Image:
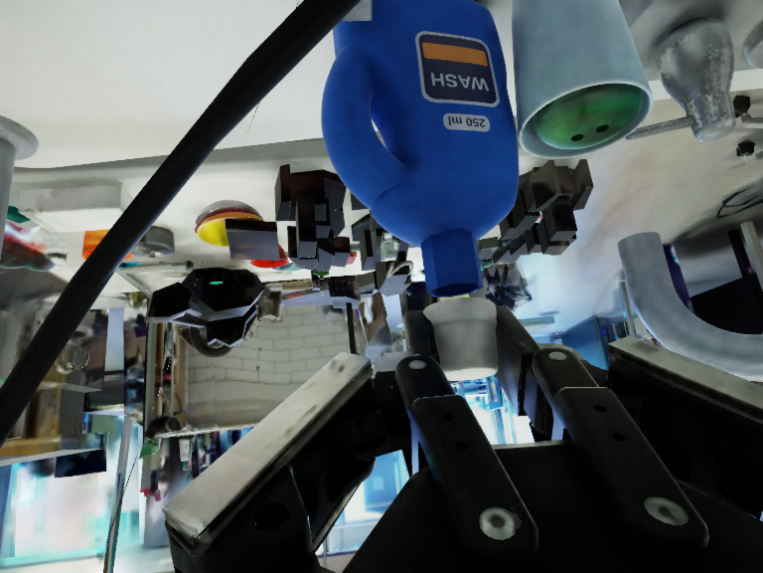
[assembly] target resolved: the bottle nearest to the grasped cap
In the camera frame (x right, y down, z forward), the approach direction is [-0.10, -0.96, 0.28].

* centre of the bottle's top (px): [455, 289]
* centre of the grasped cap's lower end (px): [458, 309]
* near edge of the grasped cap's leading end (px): [456, 297]
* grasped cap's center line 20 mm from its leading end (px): [465, 366]
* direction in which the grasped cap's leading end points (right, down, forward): [-0.05, -0.93, 0.37]
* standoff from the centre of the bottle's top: 7 mm
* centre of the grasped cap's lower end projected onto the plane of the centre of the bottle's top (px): [455, 289]
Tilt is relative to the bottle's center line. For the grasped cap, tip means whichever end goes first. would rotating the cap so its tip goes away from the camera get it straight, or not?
no
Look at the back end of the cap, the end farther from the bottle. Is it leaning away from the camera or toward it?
Toward it
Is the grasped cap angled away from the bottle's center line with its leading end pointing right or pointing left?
right
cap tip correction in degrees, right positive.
-2
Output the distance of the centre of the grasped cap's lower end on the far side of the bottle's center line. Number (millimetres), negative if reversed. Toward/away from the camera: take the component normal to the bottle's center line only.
0
